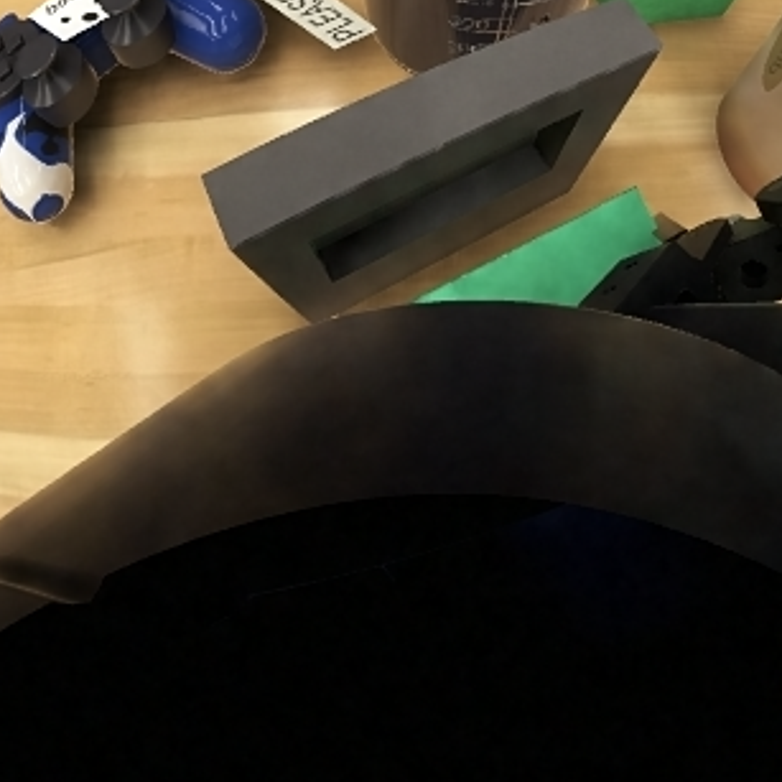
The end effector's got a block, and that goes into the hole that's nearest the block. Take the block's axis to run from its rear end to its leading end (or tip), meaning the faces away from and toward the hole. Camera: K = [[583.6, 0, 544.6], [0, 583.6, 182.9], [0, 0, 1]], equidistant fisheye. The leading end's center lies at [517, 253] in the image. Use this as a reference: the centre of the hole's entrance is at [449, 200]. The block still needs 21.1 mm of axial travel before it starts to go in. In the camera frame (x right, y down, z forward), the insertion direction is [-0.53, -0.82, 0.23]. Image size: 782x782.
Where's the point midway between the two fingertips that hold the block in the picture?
[549, 304]

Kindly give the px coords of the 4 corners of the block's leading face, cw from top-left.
[383, 314], [636, 185], [634, 198], [428, 303]

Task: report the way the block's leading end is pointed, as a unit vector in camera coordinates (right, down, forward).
[-0.45, -0.88, 0.17]

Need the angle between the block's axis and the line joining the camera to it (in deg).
85

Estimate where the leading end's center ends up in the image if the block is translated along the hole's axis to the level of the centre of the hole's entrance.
[480, 191]

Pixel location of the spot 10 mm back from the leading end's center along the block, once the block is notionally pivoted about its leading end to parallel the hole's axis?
[536, 283]

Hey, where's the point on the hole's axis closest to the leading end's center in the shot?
[488, 266]

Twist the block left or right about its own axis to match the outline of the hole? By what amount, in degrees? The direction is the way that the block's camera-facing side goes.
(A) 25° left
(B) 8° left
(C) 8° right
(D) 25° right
D

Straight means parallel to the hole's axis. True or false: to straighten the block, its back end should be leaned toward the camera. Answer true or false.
true

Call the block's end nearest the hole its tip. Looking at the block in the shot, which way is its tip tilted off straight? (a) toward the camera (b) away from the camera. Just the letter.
a

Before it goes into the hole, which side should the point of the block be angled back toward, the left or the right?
It should be angled back toward the left.

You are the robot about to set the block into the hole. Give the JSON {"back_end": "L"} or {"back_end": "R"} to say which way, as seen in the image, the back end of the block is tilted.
{"back_end": "L"}

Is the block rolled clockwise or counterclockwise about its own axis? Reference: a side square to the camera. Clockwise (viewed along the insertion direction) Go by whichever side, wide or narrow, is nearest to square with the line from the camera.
Counterclockwise

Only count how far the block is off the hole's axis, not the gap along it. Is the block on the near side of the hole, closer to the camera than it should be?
No

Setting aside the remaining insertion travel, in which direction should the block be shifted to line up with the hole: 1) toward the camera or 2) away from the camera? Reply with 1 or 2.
1
